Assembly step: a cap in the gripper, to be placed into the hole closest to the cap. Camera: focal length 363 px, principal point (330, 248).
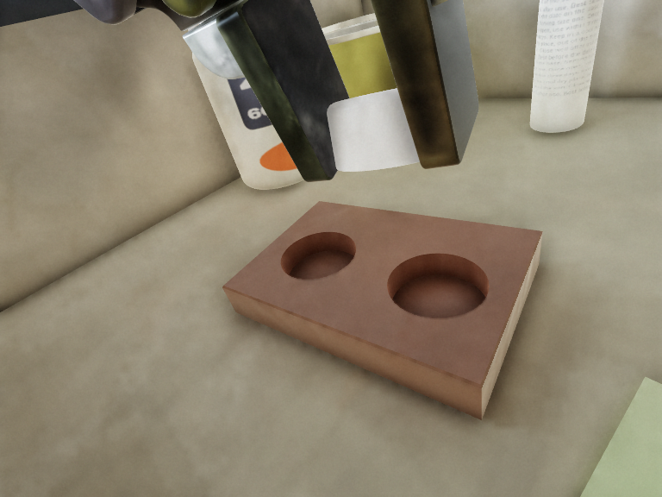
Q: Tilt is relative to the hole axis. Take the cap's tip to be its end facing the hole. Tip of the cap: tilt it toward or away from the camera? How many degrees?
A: Away, 15°

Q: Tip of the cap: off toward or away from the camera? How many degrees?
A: Toward, 15°

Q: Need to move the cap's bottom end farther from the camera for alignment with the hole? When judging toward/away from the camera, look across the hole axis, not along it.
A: no

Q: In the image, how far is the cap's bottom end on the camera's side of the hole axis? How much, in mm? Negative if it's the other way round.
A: -3.5
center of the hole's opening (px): (435, 282)
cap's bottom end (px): (389, 159)
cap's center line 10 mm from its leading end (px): (383, 112)
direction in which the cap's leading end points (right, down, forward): [0.18, 0.92, 0.34]
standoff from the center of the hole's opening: 35.5 mm
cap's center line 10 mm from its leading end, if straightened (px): (382, 115)
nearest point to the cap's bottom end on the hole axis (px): (424, 160)
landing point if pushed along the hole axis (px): (407, 276)
